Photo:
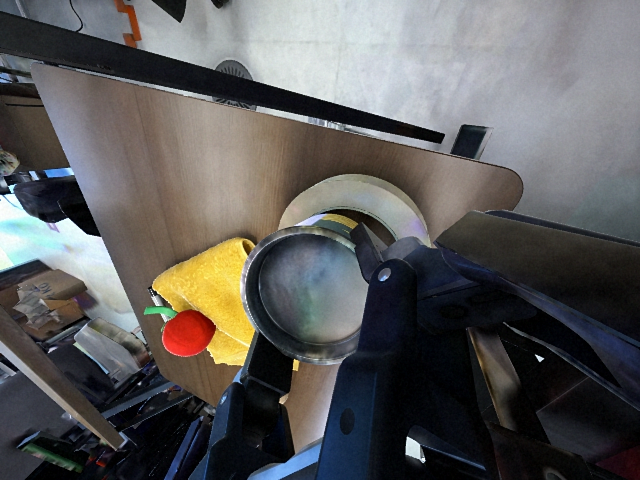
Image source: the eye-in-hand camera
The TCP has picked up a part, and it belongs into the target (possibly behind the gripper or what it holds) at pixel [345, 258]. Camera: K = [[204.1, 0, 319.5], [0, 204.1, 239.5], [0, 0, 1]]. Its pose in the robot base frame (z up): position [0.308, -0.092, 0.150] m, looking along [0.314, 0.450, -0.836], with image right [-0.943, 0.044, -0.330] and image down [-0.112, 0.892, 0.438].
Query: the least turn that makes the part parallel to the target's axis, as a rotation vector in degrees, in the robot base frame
[-13, 8, 0]

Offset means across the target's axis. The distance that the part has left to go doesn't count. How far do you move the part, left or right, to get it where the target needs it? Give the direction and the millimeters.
9.9 mm right

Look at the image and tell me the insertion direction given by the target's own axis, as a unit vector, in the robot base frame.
[0.00, 0.00, -1.00]

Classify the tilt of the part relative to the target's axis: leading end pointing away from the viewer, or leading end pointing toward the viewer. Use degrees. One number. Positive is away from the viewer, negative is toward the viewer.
+15

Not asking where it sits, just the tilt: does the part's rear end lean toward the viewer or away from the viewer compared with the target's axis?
toward

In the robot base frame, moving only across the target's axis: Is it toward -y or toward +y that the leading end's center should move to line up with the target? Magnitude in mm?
+y, 4.6 mm

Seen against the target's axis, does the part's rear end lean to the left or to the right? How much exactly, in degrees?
right, 2°

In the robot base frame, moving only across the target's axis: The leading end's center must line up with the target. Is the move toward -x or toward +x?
-x

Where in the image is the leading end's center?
(329, 259)

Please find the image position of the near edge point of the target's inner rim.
(368, 214)

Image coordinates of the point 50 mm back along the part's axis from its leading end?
(312, 294)

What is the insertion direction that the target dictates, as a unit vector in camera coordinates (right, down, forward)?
[0.33, -0.44, 0.84]

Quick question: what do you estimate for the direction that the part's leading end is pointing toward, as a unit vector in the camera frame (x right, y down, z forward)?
[0.20, -0.24, 0.95]

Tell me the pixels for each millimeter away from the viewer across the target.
1.1

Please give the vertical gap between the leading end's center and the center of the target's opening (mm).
10.9 mm

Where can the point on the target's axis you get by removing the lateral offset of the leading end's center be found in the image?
(341, 266)

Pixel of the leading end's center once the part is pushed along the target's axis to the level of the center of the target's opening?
(333, 251)

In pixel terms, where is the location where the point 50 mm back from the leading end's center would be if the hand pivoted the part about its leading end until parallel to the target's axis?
(299, 311)
